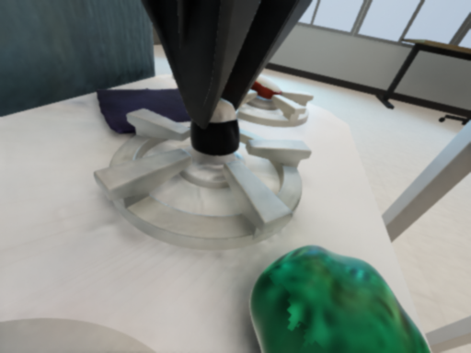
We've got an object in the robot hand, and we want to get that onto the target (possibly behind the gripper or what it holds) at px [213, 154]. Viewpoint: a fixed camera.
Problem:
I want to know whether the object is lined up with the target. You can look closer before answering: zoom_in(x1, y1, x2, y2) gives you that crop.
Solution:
zoom_in(120, 90, 240, 210)
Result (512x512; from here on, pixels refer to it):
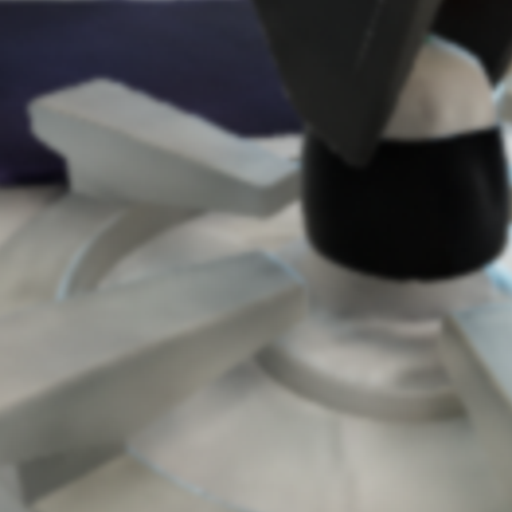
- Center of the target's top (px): (400,275)
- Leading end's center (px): (401,240)
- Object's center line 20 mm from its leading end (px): (401,105)
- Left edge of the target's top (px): (291,261)
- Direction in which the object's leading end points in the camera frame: [-0.05, 0.86, 0.50]
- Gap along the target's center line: 10.3 mm
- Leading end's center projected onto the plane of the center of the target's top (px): (395,296)
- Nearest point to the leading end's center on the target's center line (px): (406,220)
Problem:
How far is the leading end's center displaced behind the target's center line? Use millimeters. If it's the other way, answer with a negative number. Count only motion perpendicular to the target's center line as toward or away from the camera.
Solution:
-6.3
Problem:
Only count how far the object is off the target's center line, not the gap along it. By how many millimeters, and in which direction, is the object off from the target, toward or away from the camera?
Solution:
6.3 mm toward the camera
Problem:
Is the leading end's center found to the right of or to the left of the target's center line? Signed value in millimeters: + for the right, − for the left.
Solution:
-0.5
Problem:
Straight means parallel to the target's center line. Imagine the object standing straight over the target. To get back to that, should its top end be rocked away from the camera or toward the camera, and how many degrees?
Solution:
Toward the camera, 8.5 degrees.
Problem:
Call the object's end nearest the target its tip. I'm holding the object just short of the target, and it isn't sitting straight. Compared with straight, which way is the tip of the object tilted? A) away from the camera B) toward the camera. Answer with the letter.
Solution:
B
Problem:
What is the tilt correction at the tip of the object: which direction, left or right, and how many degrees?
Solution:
Left, 6.1°
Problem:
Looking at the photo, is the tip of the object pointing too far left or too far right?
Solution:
It's pointing too far right.
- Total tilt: 10.4°
